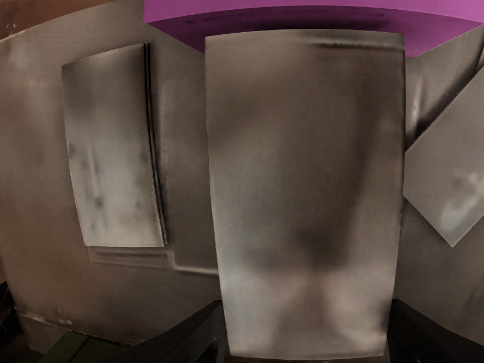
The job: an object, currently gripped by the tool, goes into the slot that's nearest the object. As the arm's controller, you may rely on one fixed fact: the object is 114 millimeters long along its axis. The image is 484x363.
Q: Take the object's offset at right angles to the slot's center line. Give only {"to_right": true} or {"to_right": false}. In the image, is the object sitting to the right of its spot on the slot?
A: {"to_right": true}
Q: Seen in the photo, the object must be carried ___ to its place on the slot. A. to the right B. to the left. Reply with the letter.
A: B
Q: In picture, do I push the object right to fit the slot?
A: No
